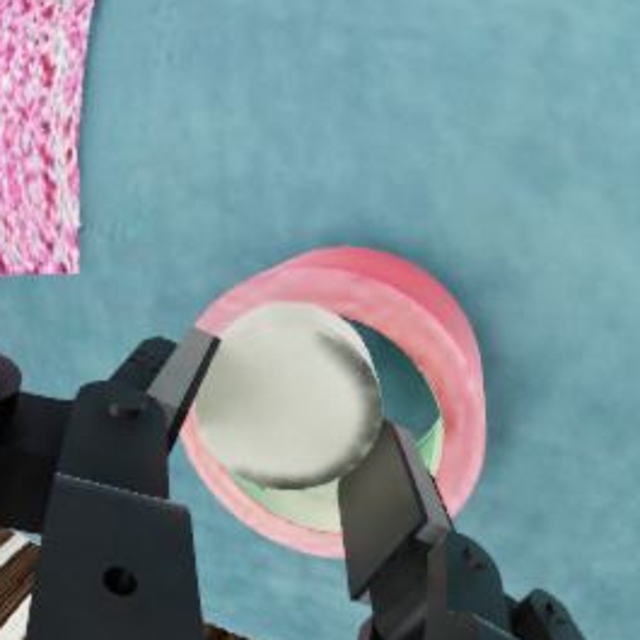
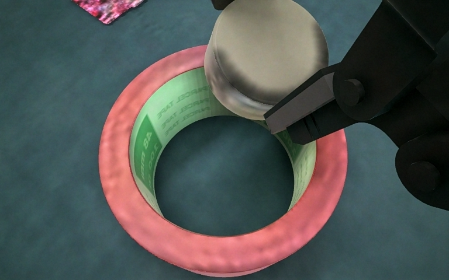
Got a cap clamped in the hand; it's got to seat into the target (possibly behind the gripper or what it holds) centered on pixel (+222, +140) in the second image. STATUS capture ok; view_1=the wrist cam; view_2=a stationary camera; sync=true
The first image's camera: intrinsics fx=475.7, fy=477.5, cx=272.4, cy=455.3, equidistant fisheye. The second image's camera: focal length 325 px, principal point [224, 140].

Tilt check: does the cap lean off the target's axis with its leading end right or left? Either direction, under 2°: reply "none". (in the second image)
Left
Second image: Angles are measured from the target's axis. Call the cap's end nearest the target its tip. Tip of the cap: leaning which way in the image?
Left
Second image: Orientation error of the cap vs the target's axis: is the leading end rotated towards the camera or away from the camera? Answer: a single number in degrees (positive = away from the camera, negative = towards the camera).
11
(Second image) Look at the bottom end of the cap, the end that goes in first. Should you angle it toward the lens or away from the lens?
toward
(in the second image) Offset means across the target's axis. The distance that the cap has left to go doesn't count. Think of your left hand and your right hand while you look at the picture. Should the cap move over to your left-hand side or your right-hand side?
It should move over to the left-hand side.
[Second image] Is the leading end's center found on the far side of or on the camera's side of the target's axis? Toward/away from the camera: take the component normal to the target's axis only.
Far side
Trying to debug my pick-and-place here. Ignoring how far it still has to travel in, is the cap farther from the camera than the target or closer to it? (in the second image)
Farther
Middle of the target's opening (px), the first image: [317, 435]
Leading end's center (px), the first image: [290, 380]
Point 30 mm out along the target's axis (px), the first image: [283, 492]
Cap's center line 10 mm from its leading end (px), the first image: [289, 399]
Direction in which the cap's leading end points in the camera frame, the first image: [0.06, -0.56, 0.83]
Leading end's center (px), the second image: [256, 69]
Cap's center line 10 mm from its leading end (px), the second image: [265, 57]
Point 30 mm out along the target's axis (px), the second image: [220, 101]
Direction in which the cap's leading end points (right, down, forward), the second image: [-0.21, 0.21, 0.95]
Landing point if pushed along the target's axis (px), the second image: [253, 94]
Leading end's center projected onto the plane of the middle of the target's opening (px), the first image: [311, 356]
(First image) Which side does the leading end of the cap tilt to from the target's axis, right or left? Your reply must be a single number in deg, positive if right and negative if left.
-17
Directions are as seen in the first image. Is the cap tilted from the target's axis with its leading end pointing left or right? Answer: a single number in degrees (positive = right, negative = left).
-17
